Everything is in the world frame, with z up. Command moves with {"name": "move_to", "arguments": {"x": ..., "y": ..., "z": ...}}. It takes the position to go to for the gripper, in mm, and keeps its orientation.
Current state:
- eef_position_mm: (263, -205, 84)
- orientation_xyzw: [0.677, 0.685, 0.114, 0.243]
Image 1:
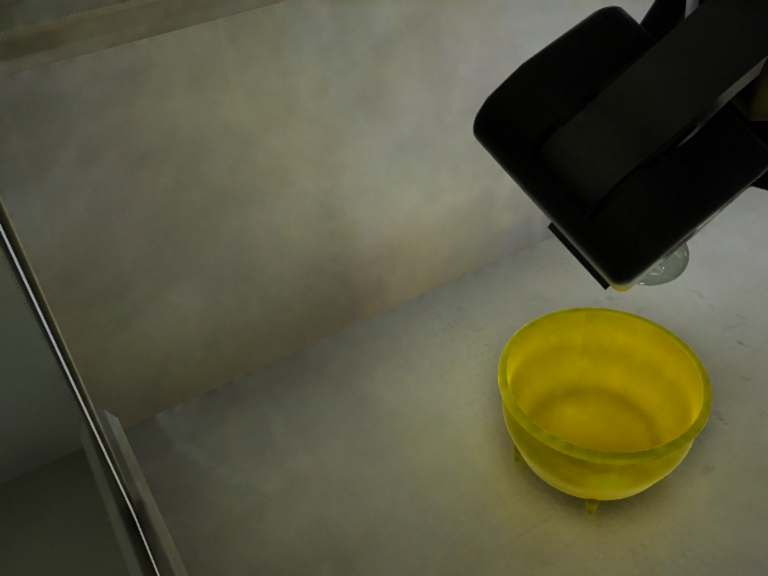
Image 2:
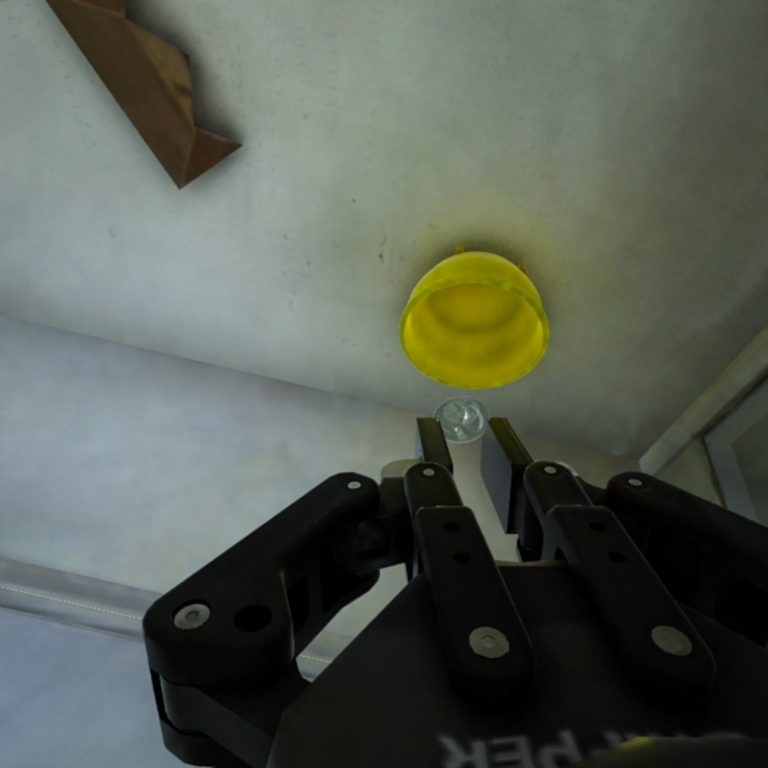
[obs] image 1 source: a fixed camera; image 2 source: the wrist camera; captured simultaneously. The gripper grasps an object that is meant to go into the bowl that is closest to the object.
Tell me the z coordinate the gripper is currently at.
84 mm
